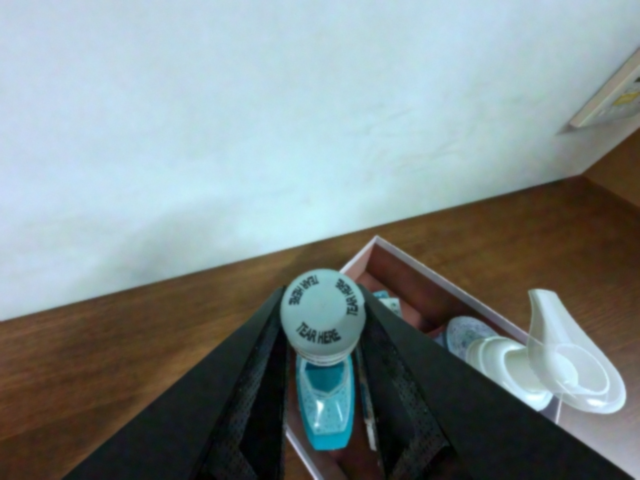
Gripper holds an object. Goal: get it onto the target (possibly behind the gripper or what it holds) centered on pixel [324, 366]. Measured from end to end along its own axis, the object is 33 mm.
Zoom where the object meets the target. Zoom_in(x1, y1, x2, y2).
zoom_in(220, 220, 430, 430)
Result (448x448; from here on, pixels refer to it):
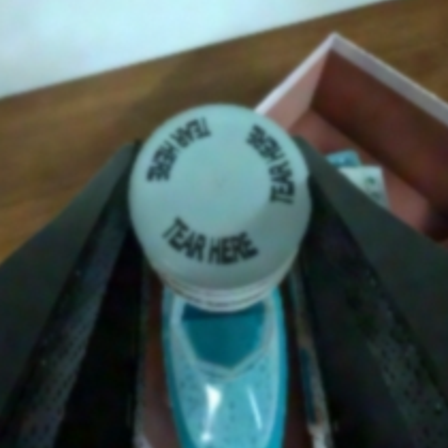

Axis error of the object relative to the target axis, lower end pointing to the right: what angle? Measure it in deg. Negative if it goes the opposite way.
0

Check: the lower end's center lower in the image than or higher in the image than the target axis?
Higher

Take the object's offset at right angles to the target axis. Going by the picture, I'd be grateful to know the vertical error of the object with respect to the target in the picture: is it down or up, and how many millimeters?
Up, 14.7 mm

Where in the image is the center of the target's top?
(223, 312)

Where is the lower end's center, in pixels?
(221, 230)

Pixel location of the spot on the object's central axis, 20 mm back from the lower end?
(220, 204)

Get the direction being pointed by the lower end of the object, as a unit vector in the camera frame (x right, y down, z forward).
[0.02, 0.61, 0.80]

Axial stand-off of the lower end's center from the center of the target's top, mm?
Can't tell exactly when looking along the axis: probably 21 to 35 mm. A side view would help.

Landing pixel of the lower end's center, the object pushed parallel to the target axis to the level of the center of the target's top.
(221, 248)

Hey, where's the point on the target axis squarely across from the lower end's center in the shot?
(223, 305)
